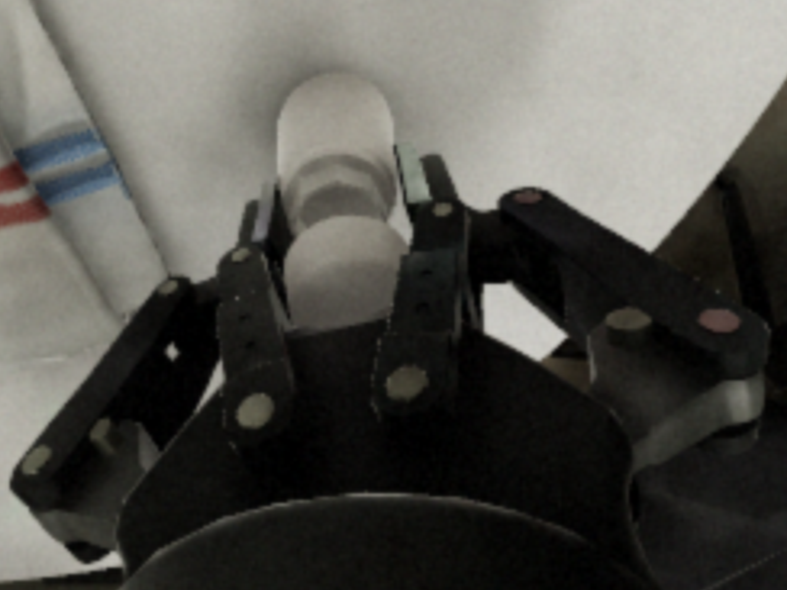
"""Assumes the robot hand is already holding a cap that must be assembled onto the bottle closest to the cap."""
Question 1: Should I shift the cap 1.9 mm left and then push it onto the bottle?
Not yet. Tilt the cap's rear end 4 deg to the near side, pivoting on its leading end. Then make that move, and slide it straight on.

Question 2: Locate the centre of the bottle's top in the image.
(338, 224)

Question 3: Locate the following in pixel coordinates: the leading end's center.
(348, 271)

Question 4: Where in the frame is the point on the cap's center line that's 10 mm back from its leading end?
(350, 298)

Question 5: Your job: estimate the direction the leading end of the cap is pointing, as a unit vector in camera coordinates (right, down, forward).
[0.00, -0.55, 0.83]

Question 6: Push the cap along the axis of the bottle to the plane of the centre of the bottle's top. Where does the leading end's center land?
(345, 225)

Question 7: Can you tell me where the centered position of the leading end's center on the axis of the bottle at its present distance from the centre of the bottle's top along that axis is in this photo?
(341, 270)
